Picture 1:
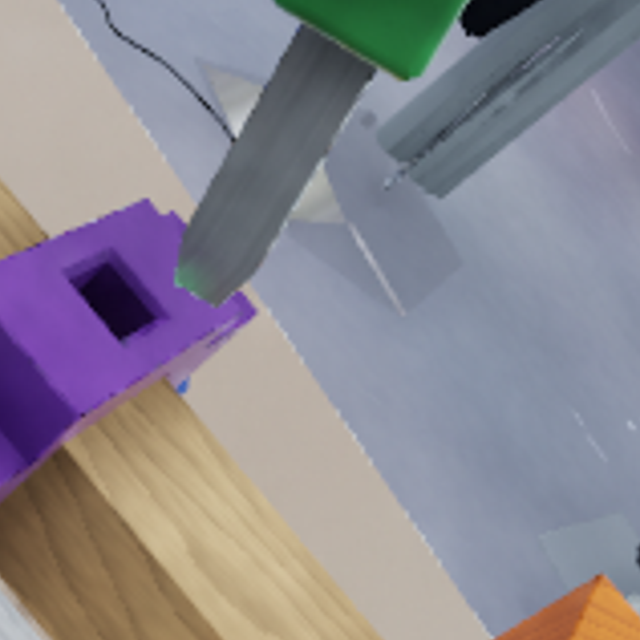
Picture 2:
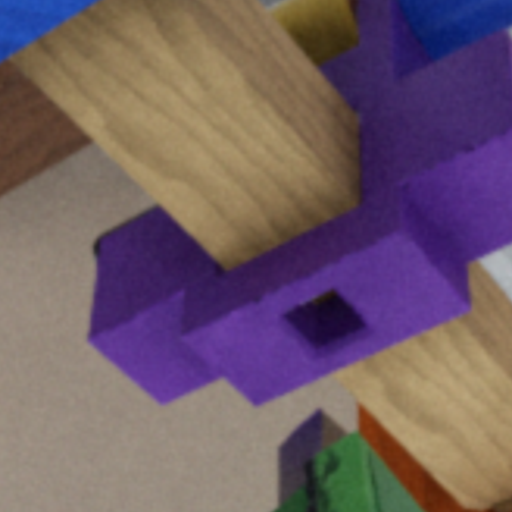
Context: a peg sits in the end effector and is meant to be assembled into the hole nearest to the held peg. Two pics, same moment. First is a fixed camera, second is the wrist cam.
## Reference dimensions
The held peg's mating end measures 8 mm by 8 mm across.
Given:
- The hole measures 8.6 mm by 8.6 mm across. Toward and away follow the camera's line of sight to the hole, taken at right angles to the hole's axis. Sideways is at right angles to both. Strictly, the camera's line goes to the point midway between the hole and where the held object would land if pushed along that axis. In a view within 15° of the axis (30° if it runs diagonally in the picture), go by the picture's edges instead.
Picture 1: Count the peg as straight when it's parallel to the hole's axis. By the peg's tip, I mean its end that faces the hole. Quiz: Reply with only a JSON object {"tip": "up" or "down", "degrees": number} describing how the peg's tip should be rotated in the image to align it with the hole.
{"tip": "up", "degrees": 15}

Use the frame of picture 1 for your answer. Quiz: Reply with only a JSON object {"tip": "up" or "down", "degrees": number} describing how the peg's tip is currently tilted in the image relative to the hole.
{"tip": "down", "degrees": 15}

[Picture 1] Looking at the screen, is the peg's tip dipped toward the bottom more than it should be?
Yes

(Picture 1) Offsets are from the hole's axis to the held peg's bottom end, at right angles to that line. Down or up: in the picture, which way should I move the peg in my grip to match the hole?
up

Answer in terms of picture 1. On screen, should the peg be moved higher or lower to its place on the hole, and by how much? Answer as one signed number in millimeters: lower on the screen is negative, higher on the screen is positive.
+5.6 mm

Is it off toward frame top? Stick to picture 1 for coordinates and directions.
No

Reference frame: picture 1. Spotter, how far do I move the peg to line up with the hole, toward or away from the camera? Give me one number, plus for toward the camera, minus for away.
-6.1 mm

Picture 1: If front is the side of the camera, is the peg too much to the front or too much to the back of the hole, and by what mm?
Too much to the front, 6.1 mm.

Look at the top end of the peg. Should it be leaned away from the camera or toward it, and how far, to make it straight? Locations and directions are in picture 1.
Toward the camera, 16 degrees
